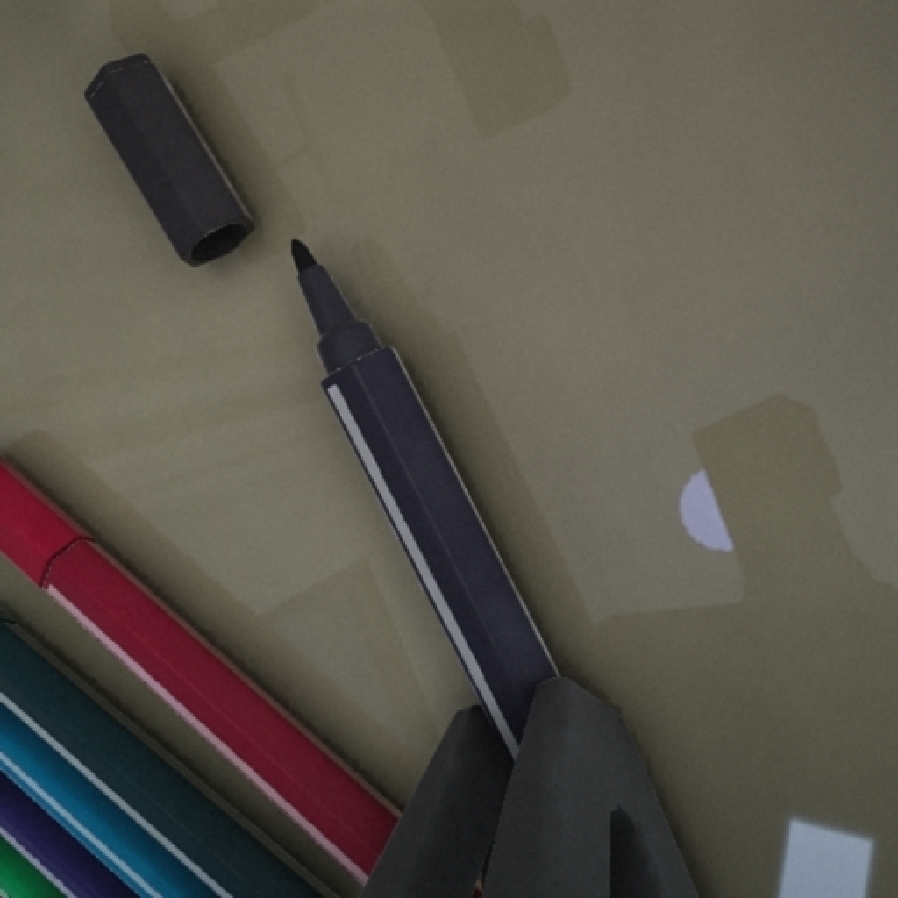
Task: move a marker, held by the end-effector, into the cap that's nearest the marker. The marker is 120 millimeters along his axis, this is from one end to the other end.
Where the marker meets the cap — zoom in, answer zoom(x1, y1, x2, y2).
zoom(0, 0, 560, 560)
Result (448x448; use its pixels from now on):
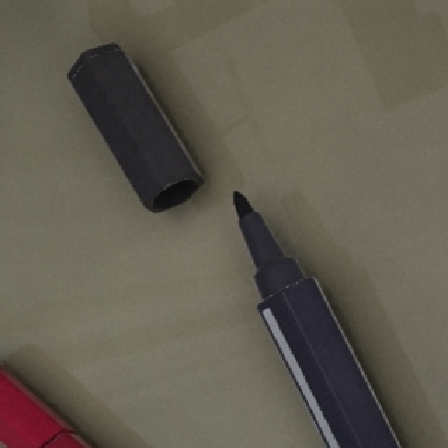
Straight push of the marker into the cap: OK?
Not yet. Tilt the marker's tail end 4° to the right and 5° toward the viewer, pivoting on its leading end. Move the marker 8 mm to the left and 9 mm away from the viewer. Then slide it straight in.
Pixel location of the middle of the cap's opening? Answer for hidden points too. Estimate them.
(175, 194)
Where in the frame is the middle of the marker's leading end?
(234, 190)
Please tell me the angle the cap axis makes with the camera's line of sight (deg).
69
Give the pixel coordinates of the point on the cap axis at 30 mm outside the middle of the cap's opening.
(267, 348)
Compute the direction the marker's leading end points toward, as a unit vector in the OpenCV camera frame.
[-0.45, -0.89, 0.01]
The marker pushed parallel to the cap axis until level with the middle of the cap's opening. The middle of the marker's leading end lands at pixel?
(209, 149)
